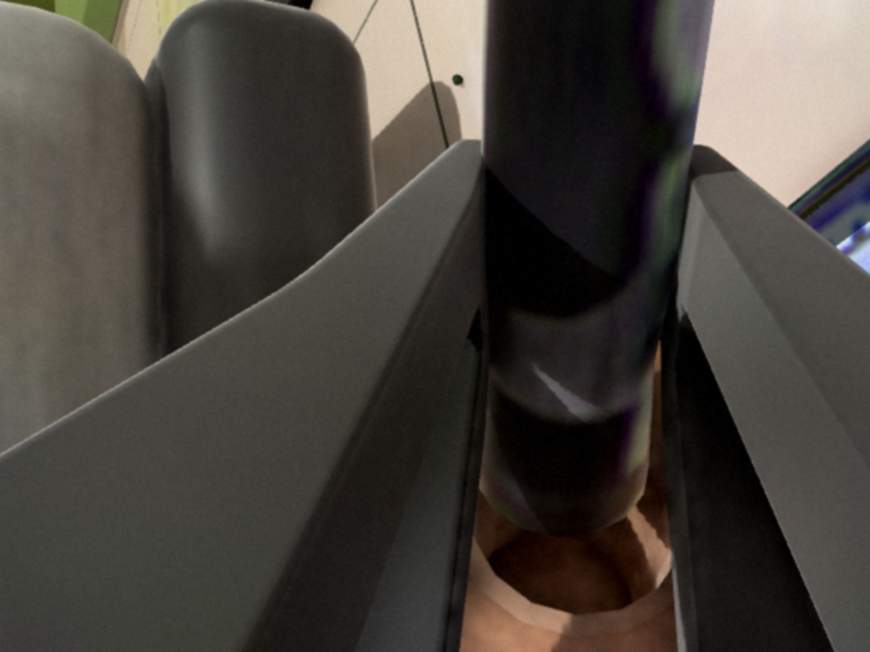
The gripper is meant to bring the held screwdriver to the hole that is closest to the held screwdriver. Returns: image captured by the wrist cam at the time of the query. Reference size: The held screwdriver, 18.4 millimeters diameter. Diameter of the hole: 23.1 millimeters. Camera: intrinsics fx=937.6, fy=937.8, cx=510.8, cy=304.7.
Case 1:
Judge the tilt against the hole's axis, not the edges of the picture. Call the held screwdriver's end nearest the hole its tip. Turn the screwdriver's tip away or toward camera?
away

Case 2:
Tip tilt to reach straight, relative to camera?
9.2° away from the camera.

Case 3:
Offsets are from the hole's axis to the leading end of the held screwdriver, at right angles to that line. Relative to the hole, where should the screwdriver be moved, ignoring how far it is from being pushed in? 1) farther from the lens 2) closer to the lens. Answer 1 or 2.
2

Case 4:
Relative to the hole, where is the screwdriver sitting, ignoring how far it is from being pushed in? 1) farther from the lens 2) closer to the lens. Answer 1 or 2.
1

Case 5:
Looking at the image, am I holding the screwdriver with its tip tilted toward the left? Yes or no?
No

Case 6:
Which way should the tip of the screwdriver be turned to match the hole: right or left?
Left

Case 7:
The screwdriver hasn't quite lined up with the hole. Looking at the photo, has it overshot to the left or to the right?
It has overshot to the left.

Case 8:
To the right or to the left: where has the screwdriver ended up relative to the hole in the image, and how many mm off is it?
To the left, 3 mm

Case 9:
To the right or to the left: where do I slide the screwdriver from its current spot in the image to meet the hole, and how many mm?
To the right, 3 mm
